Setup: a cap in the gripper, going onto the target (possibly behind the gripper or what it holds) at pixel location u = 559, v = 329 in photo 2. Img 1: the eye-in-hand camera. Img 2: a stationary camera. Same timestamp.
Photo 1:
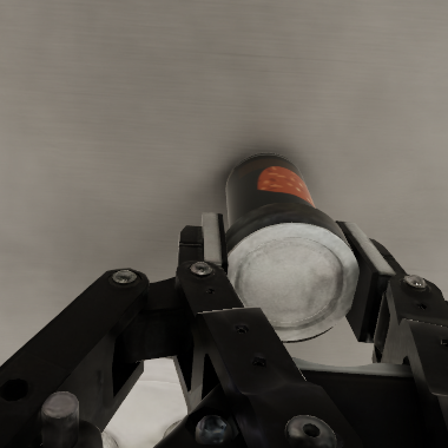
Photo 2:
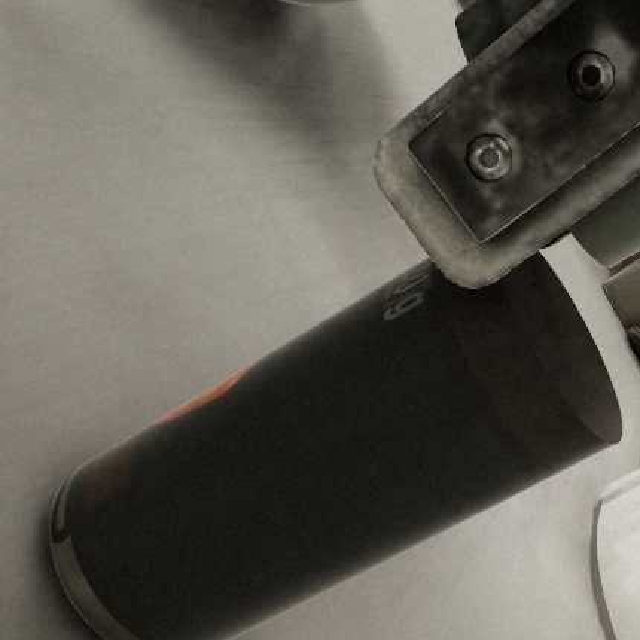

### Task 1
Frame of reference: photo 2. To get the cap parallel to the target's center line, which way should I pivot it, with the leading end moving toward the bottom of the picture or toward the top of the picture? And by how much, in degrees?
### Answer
1 deg up
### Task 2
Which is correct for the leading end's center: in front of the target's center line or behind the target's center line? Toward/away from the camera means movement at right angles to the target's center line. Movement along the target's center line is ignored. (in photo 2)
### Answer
in front
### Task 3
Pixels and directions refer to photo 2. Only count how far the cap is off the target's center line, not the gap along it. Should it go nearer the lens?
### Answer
No
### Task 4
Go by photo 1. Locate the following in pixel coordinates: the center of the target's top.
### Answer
[291, 299]
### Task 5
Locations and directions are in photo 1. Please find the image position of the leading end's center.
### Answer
[282, 260]
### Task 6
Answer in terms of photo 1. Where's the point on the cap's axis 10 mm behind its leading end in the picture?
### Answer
[287, 279]
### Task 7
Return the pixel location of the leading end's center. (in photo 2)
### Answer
[539, 144]
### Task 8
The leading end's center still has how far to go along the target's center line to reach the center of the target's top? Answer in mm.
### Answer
13.0 mm
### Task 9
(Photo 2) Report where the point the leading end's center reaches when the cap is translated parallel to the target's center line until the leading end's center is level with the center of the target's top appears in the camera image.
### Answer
[464, 190]
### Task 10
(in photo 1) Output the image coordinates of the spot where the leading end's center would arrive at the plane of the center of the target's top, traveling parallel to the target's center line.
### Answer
[276, 237]
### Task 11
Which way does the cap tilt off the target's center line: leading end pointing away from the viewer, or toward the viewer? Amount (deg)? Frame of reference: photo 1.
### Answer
1 deg away
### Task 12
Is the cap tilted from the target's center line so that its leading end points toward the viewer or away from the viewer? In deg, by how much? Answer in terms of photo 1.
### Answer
1 deg away
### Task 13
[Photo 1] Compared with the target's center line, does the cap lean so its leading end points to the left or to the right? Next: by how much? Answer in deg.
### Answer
1 deg left
